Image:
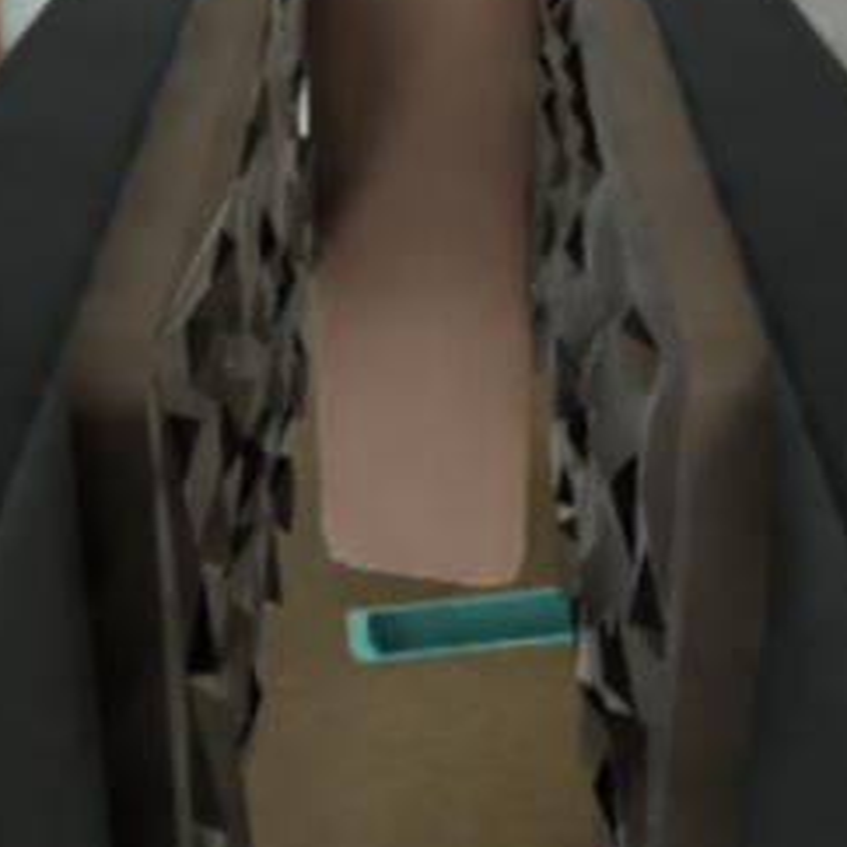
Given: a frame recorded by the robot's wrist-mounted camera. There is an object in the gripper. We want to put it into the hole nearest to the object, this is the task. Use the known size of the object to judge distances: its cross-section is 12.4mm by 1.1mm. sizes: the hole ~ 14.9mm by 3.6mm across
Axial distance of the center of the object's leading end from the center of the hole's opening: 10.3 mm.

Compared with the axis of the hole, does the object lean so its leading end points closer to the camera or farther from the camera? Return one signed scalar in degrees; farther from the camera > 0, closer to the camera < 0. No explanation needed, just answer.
-3

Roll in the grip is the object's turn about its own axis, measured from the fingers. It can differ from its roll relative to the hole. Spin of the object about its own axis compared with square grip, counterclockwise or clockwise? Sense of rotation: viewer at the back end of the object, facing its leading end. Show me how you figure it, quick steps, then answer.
Across its leading end, its midline runs from (326, 563) to (517, 589)
Square in the fingers, that would run from (324, 576) to (518, 576)
So it's rolled about 11° clockwise
Final answer: Clockwise

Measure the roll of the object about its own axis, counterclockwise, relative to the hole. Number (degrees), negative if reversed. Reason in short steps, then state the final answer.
Across its leading end, its midline runs from (326, 563) to (517, 589)
Matched to the hole, that would run from (324, 574) to (518, 578)
So it's rolled about 9° clockwise
Final answer: -9

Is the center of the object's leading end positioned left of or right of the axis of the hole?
Left

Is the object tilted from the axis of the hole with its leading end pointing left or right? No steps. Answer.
Left

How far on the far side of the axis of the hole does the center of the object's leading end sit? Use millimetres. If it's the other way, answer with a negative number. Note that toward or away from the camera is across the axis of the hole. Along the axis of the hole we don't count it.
-4.5
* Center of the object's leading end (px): (421, 576)
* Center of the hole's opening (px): (474, 622)
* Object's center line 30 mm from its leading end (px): (419, 141)
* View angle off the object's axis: 47°
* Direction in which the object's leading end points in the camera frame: [0.00, 0.91, 0.42]
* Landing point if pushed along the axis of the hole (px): (450, 688)
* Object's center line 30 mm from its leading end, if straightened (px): (313, 174)
